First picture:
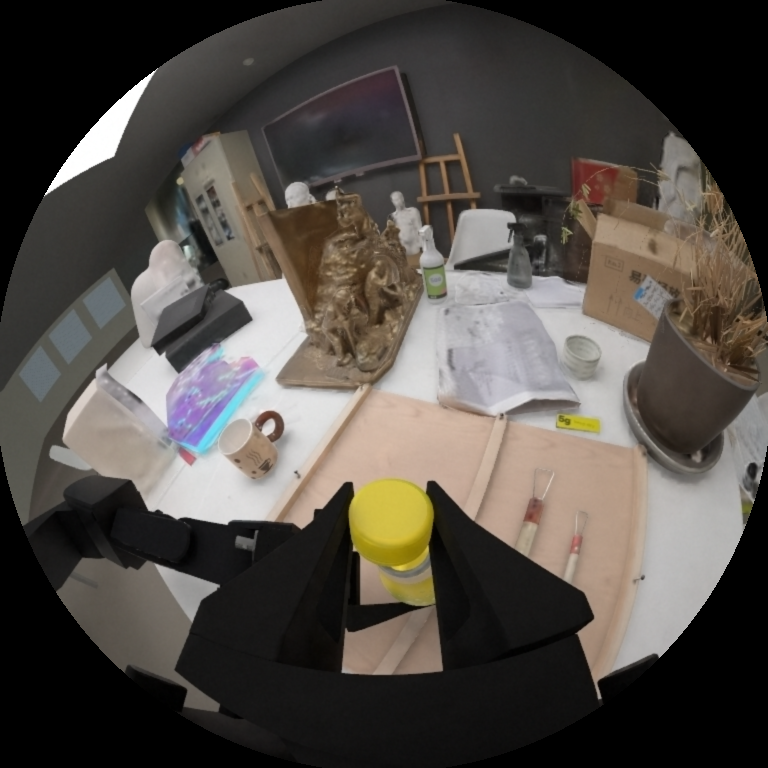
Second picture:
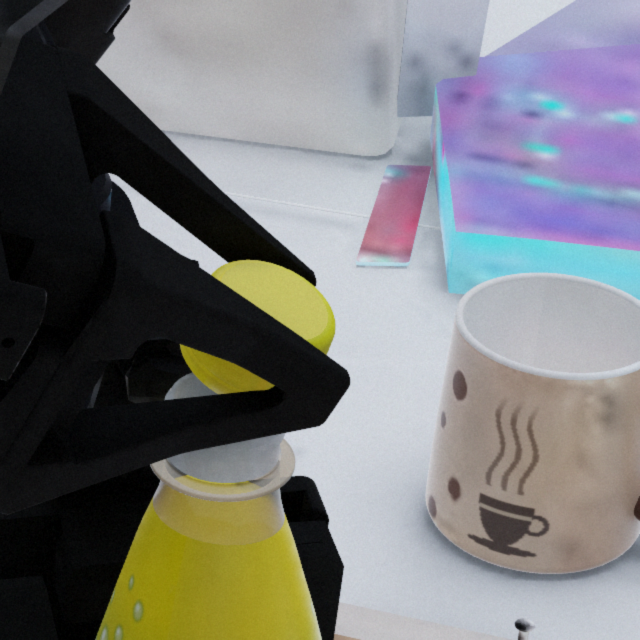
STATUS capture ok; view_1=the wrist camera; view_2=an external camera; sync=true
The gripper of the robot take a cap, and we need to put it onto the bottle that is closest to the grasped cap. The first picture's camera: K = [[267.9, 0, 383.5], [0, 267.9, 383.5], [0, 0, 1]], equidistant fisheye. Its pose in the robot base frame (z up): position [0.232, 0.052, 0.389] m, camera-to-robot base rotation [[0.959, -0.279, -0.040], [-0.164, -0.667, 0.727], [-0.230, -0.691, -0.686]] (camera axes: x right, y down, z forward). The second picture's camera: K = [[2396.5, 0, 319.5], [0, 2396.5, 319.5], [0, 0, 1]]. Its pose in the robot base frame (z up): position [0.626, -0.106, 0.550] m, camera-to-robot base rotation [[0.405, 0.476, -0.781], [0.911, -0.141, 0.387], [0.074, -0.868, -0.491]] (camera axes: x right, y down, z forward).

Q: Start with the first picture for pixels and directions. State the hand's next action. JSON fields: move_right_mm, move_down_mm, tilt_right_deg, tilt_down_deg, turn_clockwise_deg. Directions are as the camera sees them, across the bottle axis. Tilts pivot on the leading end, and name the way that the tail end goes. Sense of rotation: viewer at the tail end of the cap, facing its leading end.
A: {"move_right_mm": 3.3, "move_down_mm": 4.7, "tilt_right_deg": -12, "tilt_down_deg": 14, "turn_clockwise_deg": 0}
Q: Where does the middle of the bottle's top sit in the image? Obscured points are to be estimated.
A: [402, 545]
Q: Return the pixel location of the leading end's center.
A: [390, 531]
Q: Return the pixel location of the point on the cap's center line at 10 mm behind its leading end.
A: [391, 519]
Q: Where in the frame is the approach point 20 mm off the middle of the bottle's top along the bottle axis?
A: [392, 535]
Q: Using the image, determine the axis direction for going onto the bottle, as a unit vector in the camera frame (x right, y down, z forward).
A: [0.23, 0.69, 0.69]
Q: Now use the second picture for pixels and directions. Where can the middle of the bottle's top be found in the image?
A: [226, 396]
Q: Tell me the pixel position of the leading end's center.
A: [245, 361]
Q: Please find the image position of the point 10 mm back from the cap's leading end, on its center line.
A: [261, 328]
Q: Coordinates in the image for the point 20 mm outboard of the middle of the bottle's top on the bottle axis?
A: [231, 316]
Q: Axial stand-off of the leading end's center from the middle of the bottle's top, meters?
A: 0.0065 m
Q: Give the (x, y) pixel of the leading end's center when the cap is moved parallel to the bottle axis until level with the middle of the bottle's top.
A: [243, 387]
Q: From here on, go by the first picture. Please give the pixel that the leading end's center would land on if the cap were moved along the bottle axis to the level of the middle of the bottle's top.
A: [394, 535]
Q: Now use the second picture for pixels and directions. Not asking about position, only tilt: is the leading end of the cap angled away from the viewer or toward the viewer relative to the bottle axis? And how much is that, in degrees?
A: 8.7° away
